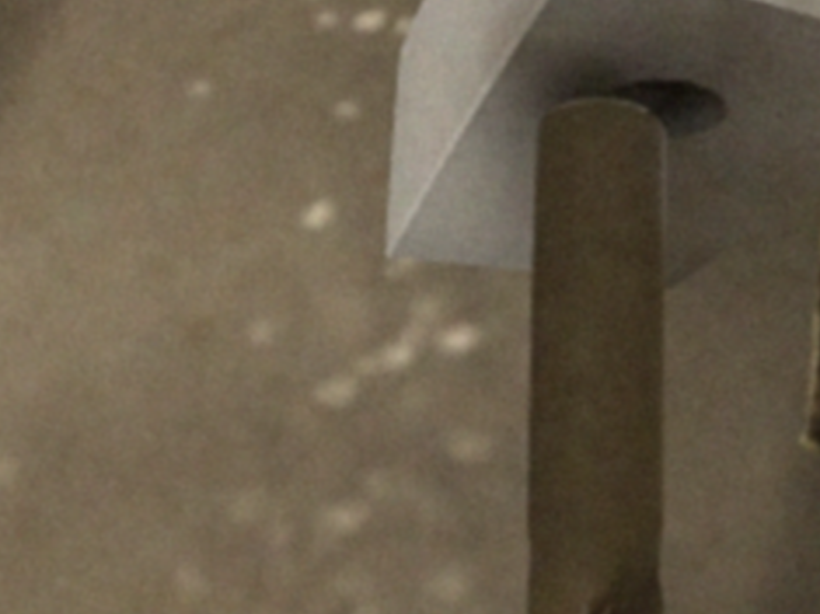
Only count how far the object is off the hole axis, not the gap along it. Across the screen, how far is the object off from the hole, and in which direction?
4.9 mm to the left
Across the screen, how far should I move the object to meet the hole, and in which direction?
4.9 mm to the right
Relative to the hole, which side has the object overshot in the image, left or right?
Left
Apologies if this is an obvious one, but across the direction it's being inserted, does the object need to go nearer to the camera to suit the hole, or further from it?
further
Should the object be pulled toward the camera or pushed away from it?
pushed
